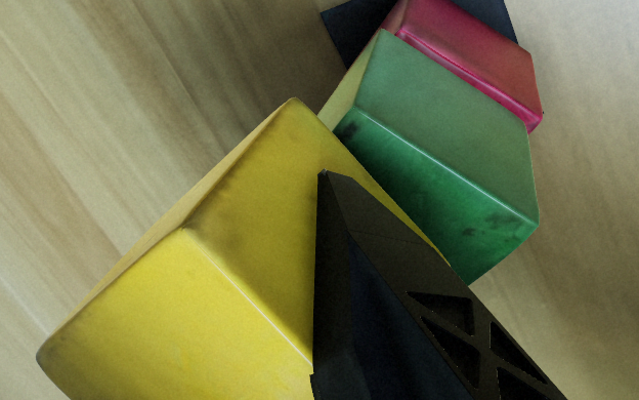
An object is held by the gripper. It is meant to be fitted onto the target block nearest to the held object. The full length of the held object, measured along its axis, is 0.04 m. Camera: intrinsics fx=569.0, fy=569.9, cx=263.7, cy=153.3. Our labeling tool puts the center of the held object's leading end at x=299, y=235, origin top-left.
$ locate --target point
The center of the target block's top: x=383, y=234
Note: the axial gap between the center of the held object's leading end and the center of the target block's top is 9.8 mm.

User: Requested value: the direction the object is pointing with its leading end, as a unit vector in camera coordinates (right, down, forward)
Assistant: [0.35, -0.42, 0.84]
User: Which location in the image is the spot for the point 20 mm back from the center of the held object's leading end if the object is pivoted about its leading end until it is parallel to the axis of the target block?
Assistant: x=266, y=318
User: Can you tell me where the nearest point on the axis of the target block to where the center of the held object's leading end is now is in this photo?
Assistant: x=375, y=269
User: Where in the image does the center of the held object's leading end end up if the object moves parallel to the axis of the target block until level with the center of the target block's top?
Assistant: x=312, y=202
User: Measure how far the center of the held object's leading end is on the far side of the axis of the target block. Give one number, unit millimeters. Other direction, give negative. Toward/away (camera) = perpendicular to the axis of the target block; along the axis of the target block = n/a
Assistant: -2.3
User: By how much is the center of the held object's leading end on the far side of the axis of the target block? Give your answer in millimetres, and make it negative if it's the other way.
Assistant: -2.3
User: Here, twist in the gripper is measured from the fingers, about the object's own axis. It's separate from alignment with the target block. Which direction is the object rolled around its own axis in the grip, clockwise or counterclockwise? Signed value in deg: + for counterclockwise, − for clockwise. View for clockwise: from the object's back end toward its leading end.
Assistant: -2
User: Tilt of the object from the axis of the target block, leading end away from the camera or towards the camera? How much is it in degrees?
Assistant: 5 deg away
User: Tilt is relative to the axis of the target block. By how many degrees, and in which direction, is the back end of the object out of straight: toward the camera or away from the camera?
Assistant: 5°, toward the camera
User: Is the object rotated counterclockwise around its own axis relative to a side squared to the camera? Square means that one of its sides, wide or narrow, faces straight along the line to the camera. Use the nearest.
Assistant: No
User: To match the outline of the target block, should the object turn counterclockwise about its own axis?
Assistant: Yes
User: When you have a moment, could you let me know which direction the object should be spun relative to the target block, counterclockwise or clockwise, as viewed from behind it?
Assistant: Counterclockwise
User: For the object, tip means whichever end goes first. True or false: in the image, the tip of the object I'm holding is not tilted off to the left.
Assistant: True
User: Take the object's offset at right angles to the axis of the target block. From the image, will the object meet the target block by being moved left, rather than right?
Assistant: No
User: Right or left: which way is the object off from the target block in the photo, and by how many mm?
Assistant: Left, 14.5 mm
